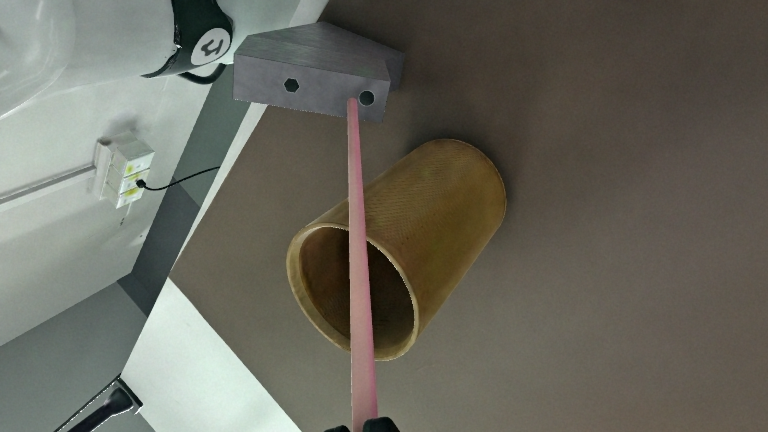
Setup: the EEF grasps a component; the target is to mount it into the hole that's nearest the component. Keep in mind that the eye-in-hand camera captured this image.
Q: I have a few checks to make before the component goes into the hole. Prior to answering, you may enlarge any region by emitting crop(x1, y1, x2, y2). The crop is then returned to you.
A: crop(280, 50, 380, 150)
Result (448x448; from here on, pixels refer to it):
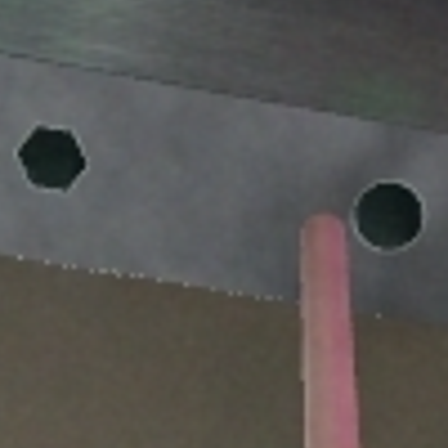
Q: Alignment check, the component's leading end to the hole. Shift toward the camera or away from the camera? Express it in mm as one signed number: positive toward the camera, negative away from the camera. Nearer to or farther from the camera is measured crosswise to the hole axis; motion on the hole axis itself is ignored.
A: -0.7
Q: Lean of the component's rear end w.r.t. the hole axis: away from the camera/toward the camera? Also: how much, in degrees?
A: away, 10°
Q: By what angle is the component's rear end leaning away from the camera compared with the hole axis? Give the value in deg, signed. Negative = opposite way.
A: 10
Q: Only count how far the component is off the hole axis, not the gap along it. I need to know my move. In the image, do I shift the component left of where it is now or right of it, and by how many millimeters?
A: Right of it, 8.1 mm
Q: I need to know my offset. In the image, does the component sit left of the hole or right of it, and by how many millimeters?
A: Left of it, 8.1 mm
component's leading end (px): [323, 227]
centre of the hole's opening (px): [389, 216]
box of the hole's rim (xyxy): [354, 182, 423, 249]
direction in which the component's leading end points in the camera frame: [-0.07, -0.68, 0.73]
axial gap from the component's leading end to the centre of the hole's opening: 3.8 mm
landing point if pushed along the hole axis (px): [322, 216]
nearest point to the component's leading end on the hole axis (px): [390, 226]
